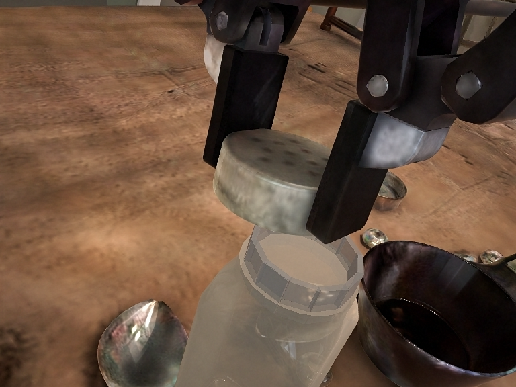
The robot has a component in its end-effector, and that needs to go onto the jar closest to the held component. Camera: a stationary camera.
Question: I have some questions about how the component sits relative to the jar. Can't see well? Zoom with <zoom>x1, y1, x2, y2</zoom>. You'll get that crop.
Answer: <zoom>130, 70, 440, 380</zoom>
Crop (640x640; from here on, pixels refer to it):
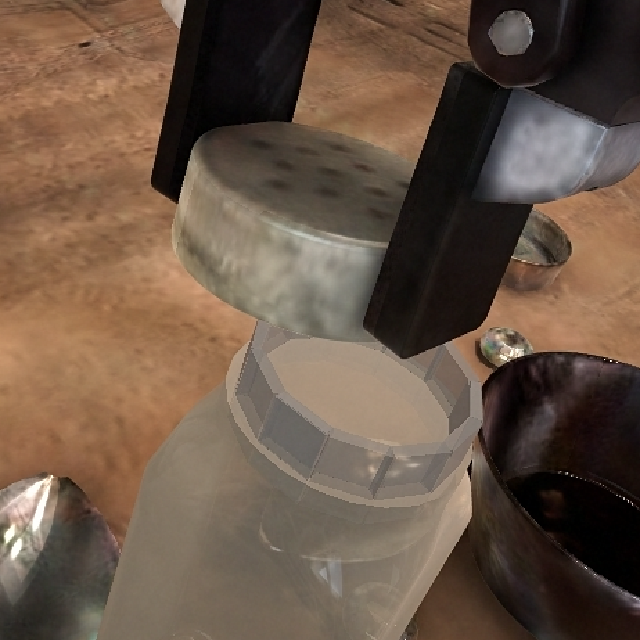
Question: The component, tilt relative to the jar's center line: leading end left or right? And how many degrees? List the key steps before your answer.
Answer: Leading end at x=303, y=269
10 mm back along its center line: x=321, y=210
If it were straight, that would be at x=323, y=214
The difference has a component of 3.1 px left
At about 6.89 px/mm, that's 3.1 / 6.89 = 0.4 mm
Its upper end leans asin(0.4 / 10) = 2° that way, so its leading end points right
So: Right, 2°
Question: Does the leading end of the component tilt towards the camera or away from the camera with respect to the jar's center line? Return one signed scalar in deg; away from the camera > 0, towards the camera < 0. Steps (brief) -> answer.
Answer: Leading end at x=303, y=269
10 mm back along its center line: x=321, y=210
If it were straight, that would be at x=323, y=214
The difference has a component of 4.1 px away from the camera
At about 3.43 px/mm, that's 4.1 / 3.43 = 1.2 mm
Its upper end leans asin(1.2 / 10) = 7° that way, so its leading end points towards the camera
So: -7
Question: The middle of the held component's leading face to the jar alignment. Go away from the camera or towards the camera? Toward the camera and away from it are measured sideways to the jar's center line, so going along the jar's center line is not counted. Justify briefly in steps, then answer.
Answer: Leading end at x=303, y=269, jar at x=369, y=365
Gap along the axis ≈ 5.2 mm
Pushed straight on, it lands at x=293, y=296
Its miss has a component of 34.9 px away from the camera
Scale that way ≈ 3.93 px/mm
Offset = 34.9 / 3.93 = 8.9 mm
So: Towards
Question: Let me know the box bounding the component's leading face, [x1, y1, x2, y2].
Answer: [170, 205, 433, 347]
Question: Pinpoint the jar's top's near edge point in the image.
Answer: x=343, y=442
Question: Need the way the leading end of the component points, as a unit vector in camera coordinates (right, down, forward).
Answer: [-0.26, 0.86, 0.44]
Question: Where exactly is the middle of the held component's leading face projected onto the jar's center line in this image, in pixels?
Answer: x=381, y=338
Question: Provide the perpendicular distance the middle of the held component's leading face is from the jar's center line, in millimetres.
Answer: 16.8 mm
